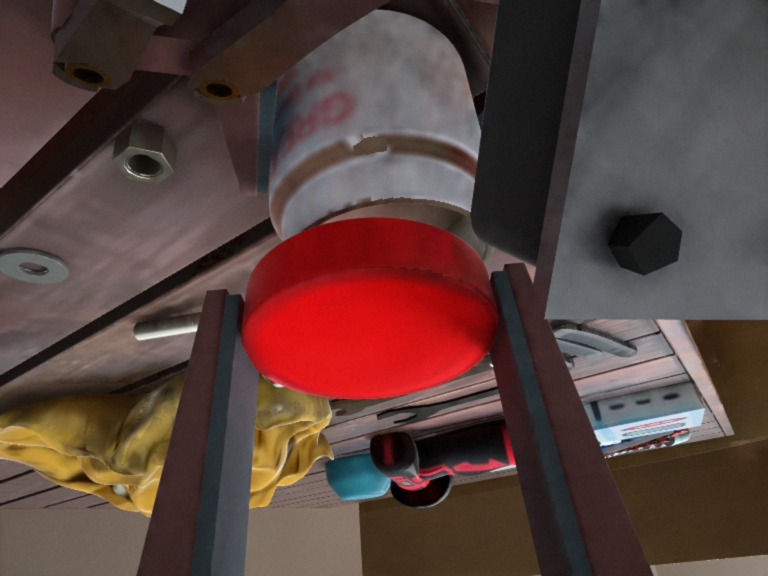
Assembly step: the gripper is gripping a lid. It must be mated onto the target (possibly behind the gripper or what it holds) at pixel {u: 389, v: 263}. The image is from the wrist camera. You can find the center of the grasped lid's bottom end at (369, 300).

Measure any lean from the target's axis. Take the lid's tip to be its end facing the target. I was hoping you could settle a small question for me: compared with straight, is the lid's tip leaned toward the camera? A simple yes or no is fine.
No
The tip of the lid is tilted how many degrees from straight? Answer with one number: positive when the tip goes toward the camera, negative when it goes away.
-9°
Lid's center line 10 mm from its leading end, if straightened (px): (373, 339)
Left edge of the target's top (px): (285, 276)
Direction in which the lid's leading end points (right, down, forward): [-0.08, -0.80, 0.59]
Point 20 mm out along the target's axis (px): (399, 340)
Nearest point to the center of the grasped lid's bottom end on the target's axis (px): (394, 297)
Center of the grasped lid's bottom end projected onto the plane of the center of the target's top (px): (365, 266)
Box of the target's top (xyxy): [283, 198, 494, 309]
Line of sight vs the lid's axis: 55°
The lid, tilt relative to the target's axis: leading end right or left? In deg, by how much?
Right, 1°
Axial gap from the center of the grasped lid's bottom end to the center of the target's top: 9.2 mm
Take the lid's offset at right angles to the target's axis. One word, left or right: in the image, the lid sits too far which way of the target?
left
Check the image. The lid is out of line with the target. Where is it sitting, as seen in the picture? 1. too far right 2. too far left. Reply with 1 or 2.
2
